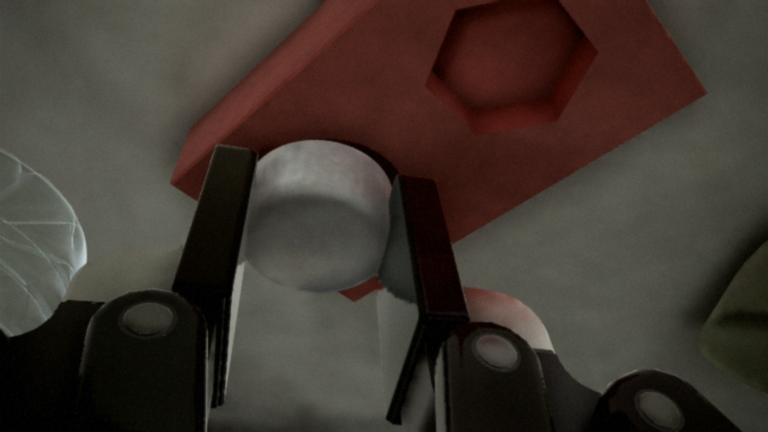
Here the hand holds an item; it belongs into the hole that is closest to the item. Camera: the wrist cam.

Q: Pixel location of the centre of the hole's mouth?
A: (332, 197)
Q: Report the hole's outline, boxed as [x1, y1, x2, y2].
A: [259, 139, 405, 246]
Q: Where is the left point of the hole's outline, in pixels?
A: (258, 189)
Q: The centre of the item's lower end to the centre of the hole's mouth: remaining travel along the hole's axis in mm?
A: 5.2 mm
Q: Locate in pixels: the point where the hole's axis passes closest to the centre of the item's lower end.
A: (330, 215)
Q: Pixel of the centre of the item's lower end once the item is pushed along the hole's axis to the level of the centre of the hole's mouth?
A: (322, 179)
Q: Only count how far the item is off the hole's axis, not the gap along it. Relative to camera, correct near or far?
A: Far
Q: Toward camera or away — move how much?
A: 4.3 mm away from the camera.
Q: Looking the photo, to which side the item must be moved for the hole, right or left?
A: Right
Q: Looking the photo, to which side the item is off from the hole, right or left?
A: Left
